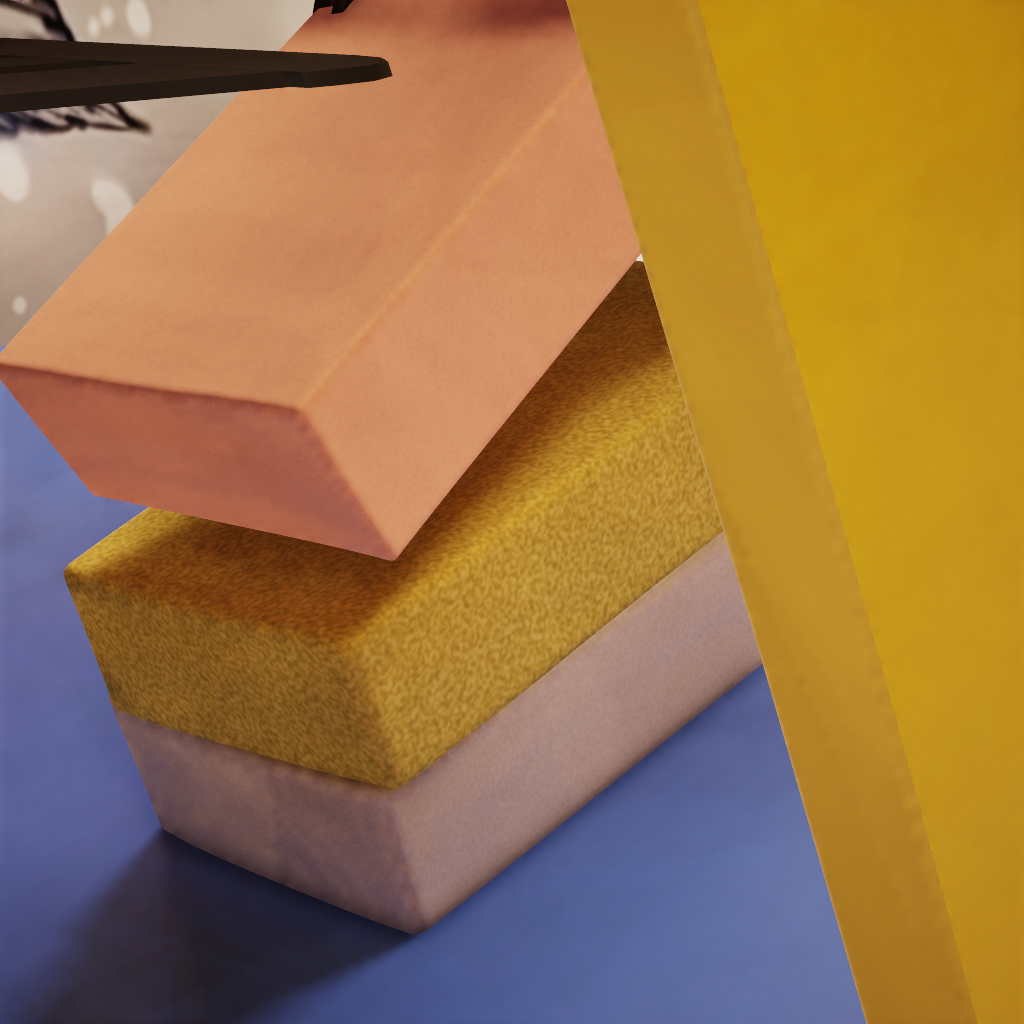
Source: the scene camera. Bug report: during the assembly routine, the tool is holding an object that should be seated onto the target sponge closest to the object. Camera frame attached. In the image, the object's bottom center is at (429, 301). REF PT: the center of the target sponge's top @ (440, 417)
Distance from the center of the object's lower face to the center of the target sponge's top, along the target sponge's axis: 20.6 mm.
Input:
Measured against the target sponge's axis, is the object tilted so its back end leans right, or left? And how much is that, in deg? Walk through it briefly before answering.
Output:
Bottom at (429, 301)
30 mm back along its center line: (334, 147)
If it were straight, that would be at (369, 119)
The difference has a component of 41.9 px left
At about 6.87 px/mm, that's 41.9 / 6.87 = 6.1 mm
Its back end leans asin(6.1 / 30) = 12° that way, so its bottom points right
=> 12° left
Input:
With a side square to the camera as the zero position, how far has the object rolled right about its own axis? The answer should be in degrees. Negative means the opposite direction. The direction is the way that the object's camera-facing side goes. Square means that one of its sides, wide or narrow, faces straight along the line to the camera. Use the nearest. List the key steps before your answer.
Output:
Across its bottom, its midline runs from (231, 534) to (608, 90)
Square to the camera, that would run from (147, 474) to (711, 128)
So it's rolled about 33° right
=> 33
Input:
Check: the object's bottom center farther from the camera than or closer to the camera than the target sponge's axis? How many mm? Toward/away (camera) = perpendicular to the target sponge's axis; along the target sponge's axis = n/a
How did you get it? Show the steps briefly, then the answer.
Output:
Bottom at (429, 301), target sponge at (440, 417)
Gap along the axis ≈ 20.6 mm
Pushed straight on, it lands at (468, 421)
Its miss has a component of 12.3 px closer to the camera
Scale that way ≈ 2.58 px/mm
Offset = 12.3 / 2.58 = 4.8 mm
=> 4.8 mm closer
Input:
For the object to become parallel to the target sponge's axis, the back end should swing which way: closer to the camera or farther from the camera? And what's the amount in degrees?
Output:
9° farther
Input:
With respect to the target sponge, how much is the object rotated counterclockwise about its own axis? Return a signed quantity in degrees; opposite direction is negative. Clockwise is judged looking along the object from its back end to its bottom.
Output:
0
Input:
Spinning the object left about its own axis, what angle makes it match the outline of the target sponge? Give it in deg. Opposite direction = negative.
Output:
0
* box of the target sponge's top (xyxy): [43, 243, 823, 638]
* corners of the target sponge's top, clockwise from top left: (43, 571), (521, 243), (823, 268), (337, 638)
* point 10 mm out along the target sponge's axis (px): (421, 360)
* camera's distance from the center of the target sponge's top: 46.7 cm
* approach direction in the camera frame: [0.28, 0.86, 0.43]
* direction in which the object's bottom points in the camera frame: [0.44, 0.71, 0.56]
